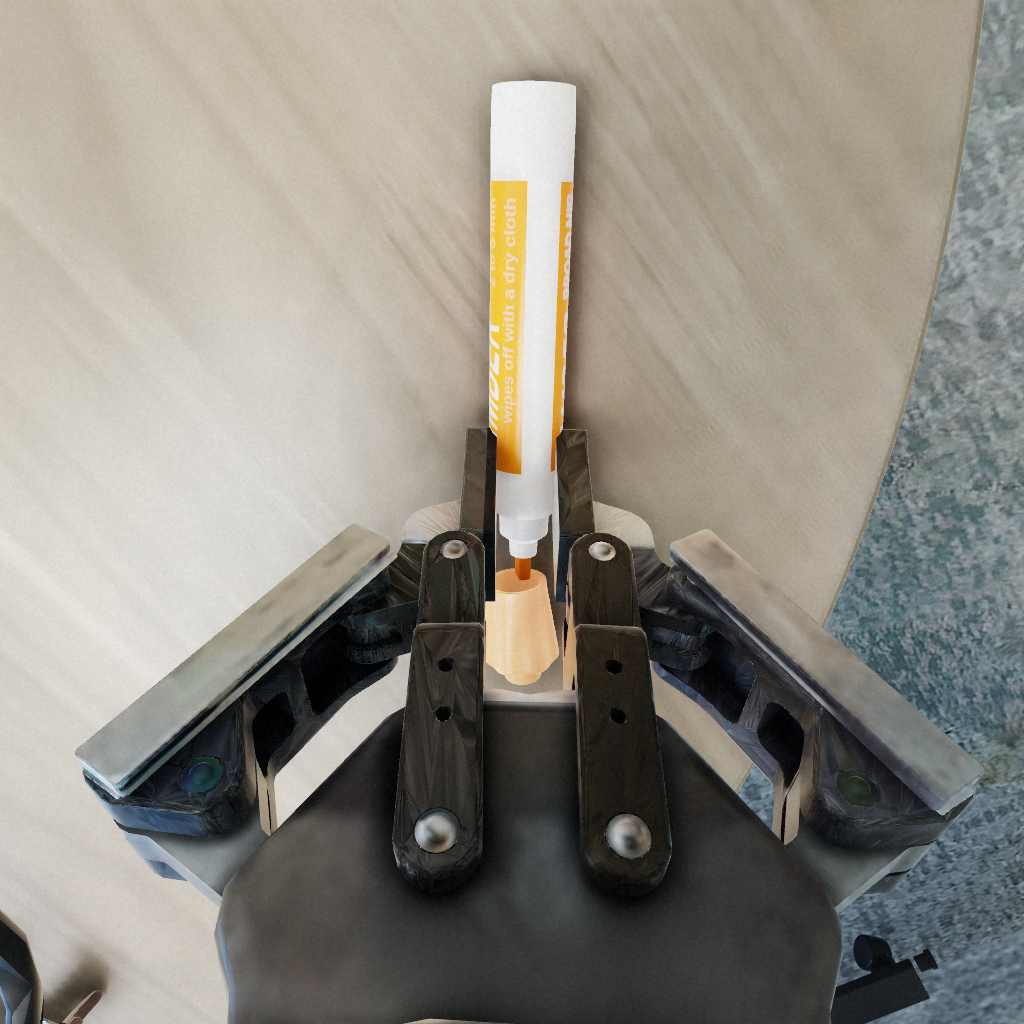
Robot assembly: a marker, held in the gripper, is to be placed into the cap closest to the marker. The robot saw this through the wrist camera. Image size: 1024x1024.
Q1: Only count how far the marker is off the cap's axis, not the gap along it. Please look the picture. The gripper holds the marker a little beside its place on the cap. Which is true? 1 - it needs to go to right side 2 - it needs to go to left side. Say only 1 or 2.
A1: 2
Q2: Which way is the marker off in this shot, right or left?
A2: It's off to the right.
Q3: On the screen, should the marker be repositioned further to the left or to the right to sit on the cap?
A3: It should be repositioned further to the left.
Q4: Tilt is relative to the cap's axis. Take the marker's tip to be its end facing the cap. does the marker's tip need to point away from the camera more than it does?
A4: no
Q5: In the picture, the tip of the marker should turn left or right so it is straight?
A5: right
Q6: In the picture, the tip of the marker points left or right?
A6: left
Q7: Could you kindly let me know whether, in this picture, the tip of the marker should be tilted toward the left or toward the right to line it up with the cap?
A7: The tip should be tilted toward the right.
